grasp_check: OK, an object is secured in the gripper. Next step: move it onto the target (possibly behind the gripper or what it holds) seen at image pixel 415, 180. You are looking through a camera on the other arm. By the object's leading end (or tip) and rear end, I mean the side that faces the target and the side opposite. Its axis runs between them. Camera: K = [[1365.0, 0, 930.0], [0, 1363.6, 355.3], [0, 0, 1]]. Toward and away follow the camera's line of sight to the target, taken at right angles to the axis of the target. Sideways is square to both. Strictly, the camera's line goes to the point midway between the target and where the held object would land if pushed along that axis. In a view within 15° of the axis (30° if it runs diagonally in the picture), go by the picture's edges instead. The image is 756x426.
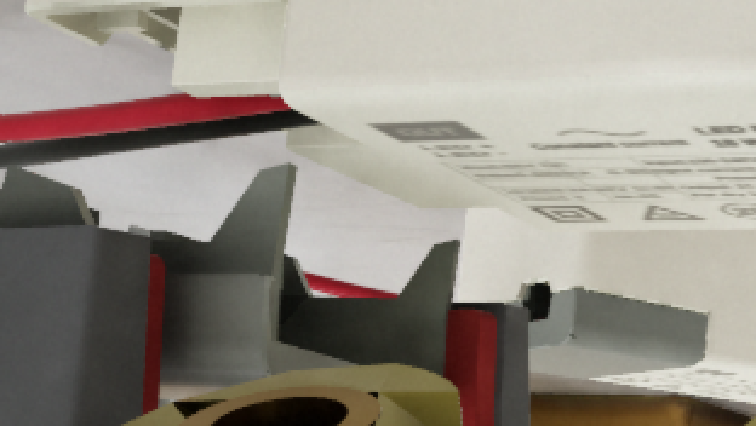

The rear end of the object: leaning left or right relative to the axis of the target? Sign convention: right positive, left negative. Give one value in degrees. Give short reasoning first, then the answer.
Leading end at (266, 204)
10 mm back along its center line: (258, 316)
If it were straight, that would be at (253, 315)
The difference has a component of 5.5 px right
At about 12.65 px/mm, that's 5.5 / 12.65 = 0.4 mm
Its rear end leans asin(0.4 / 10) = 2° that way, so its leading end points left
Answer: 2

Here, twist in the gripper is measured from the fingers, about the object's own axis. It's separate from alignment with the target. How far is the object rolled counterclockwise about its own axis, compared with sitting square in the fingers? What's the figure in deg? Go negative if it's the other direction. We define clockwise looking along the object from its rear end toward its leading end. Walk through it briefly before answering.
Across its leading end, its midline runs from (145, 201) to (387, 207)
Square in the fingers, that would run from (165, 207) to (372, 202)
So it's rolled about 13° clockwise
Answer: -13

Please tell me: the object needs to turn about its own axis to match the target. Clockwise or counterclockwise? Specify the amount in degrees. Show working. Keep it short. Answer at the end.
Across its leading end, its midline runs from (145, 201) to (387, 207)
Matched to the target, that would run from (163, 206) to (373, 202)
So it's rolled about 12° clockwise
Answer: 12° counterclockwise

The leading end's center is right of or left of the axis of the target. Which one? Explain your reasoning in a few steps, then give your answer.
Leading end at (266, 204), target at (415, 180)
Gap along the axis ≈ 3.6 mm
Pushed straight on, it lands at (271, 165)
Its miss has a component of 145.0 px left
Scale that way ≈ 12.09 px/mm
Offset = 145.0 / 12.09 = 12.0 mm
Answer: Left

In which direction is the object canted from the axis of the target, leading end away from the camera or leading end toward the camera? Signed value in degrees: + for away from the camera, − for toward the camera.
-3

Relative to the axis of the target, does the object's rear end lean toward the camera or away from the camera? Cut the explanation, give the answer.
Away
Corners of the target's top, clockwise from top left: (278, 148), (411, 144), (535, 208), (418, 210)
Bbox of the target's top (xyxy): [278, 144, 535, 210]
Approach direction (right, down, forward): [0.05, -0.99, 0.15]
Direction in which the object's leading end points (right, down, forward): [0.03, -1.00, 0.08]
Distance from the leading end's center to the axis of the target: 12.2 mm
